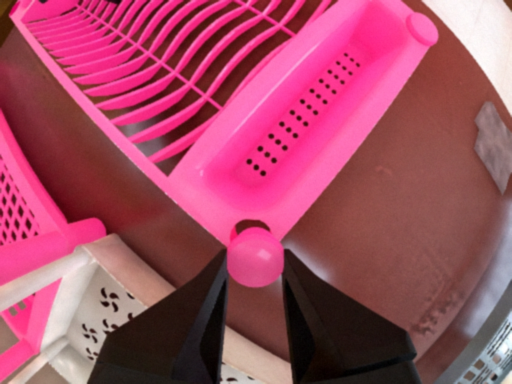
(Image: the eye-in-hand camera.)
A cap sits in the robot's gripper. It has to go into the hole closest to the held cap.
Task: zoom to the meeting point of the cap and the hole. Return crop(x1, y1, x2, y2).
crop(200, 200, 300, 300)
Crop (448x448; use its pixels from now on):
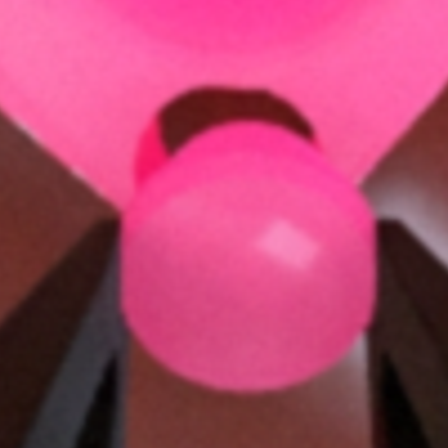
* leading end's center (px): (247, 204)
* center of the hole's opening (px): (229, 175)
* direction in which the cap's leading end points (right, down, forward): [-0.01, -0.25, 0.97]
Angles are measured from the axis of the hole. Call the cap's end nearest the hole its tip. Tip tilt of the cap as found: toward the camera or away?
As found, the tip is tilted 11° toward the camera.
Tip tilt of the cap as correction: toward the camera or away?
As correction, the tip should be tilted 11° away from the camera.
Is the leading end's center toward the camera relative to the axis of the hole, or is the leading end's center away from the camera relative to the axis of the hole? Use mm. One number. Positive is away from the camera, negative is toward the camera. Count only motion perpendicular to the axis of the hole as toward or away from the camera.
+3
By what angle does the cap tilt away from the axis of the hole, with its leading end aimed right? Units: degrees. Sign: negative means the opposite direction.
-2
